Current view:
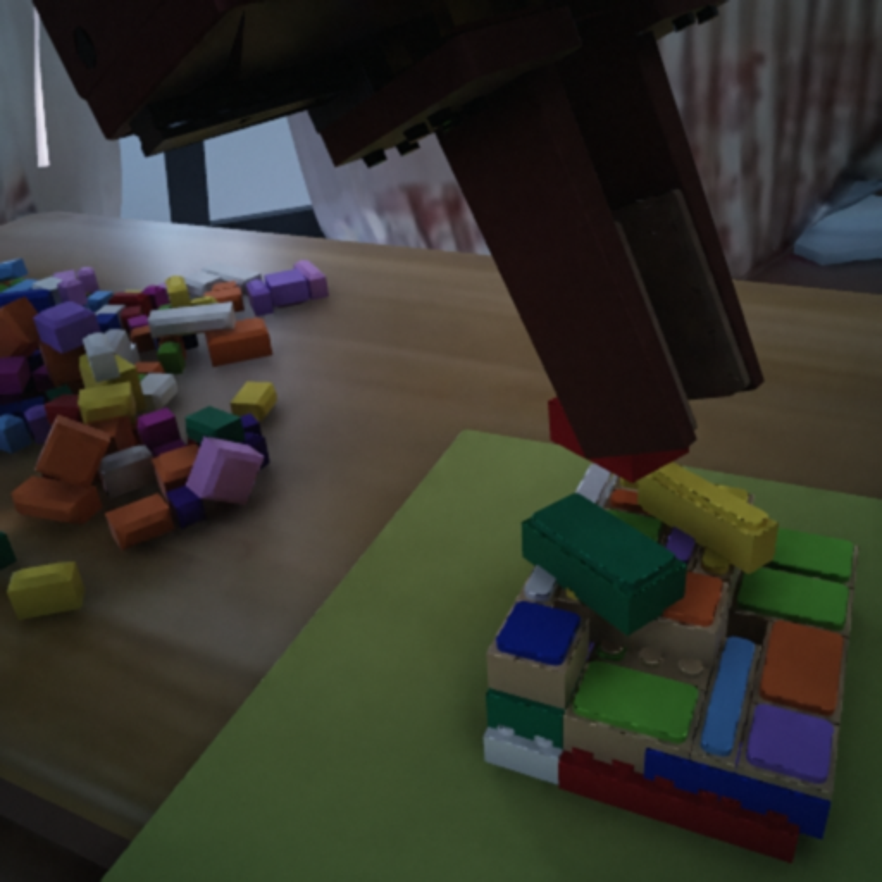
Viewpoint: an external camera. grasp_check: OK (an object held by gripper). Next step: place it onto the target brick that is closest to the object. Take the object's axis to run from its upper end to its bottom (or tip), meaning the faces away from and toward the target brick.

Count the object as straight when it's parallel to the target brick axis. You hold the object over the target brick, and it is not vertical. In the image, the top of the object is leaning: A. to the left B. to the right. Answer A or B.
A
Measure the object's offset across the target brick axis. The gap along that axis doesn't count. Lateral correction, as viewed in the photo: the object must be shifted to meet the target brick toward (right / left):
Left
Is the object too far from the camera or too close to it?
Too far from the camera, by 12.0 mm.
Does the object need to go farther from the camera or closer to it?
Closer to the camera, by 12.0 mm.
